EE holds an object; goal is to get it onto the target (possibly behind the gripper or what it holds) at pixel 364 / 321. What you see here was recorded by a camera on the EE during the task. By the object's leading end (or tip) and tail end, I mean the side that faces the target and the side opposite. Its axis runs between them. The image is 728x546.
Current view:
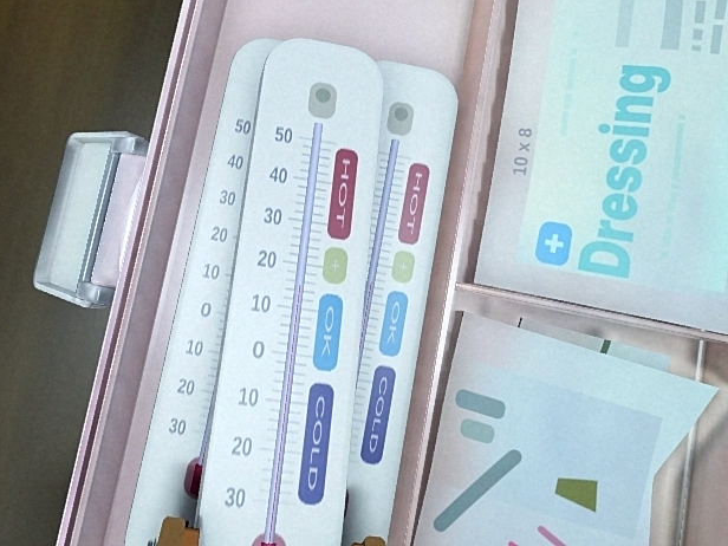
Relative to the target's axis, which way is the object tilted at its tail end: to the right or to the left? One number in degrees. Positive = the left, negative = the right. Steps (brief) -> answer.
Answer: Leading end at (288, 333)
10 mm back along its center line: (295, 333)
If it were straight, that would be at (290, 337)
The difference has a component of 5.7 px to the right
At about 4.56 px/mm, that's 5.7 / 4.56 = 1.3 mm
Its tail end leans asin(1.3 / 10) = 7° that way, so its leading end points to the left
So: -7

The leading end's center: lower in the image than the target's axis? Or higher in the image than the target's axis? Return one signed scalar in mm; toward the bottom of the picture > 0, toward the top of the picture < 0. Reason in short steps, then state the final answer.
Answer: Leading end at (288, 333), target at (364, 321)
Gap along the axis ≈ 13.7 mm
Pushed straight on, it lands at (285, 327)
Its miss has a component of 6.0 px toward the bottom of the picture
Scale that way ≈ 3.91 px/mm
Offset = 6.0 / 3.91 = 1.5 mm
So: 1.5

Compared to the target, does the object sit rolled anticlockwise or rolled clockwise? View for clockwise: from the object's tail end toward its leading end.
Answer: anticlockwise

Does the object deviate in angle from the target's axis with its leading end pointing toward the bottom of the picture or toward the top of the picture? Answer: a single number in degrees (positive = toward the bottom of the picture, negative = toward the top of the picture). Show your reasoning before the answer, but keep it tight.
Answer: Leading end at (288, 333)
10 mm back along its center line: (295, 333)
If it were straight, that would be at (290, 337)
The difference has a component of 3.9 px toward the top of the picture
At about 4.66 px/mm, that's 3.9 / 4.66 = 0.8 mm
Its tail end leans asin(0.8 / 10) = 5° that way, so its leading end points toward the bottom of the picture
So: 5
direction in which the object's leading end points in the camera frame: [-0.14, 0.20, 0.97]
